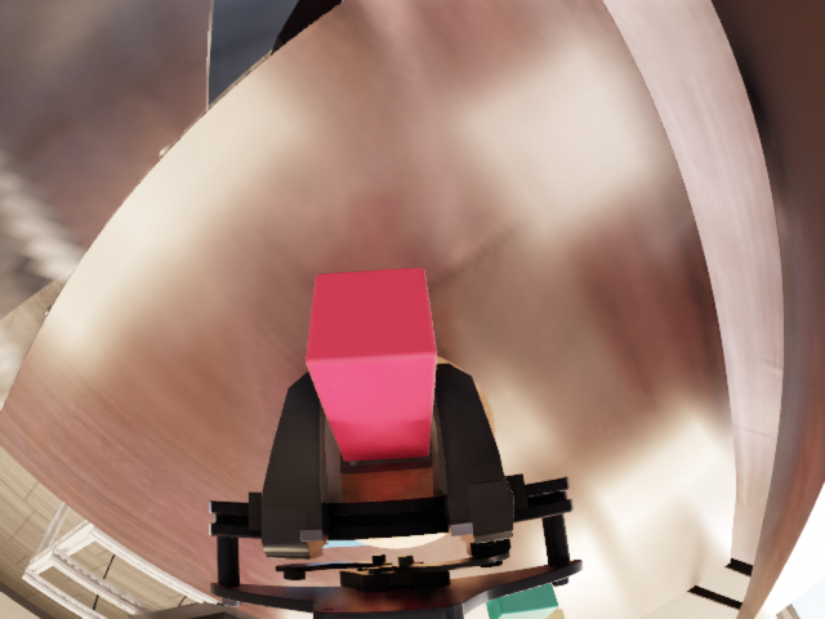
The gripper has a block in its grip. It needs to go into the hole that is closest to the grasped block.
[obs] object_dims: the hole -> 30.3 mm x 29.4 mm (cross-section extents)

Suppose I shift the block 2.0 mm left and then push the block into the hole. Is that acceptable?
Not yet. That move goes the wrong way. Tilt the block's rear end 5 degrees away from the camera, pivoting on its leading end. Move the block 2.0 mm right. Then slide it straight in.
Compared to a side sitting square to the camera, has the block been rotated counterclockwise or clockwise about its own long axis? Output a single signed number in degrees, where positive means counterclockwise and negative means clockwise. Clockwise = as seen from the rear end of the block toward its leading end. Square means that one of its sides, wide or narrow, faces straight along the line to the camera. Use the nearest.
-5
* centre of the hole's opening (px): (390, 426)
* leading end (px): (384, 424)
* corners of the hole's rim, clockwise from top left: (349, 396), (428, 389), (438, 458), (349, 466)
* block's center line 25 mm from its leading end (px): (379, 388)
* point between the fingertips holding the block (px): (378, 376)
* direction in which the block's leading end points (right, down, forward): [0.00, 0.67, 0.75]
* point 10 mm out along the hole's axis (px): (388, 411)
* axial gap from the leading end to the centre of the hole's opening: 2.9 mm
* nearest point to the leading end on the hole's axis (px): (390, 422)
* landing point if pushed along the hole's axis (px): (385, 428)
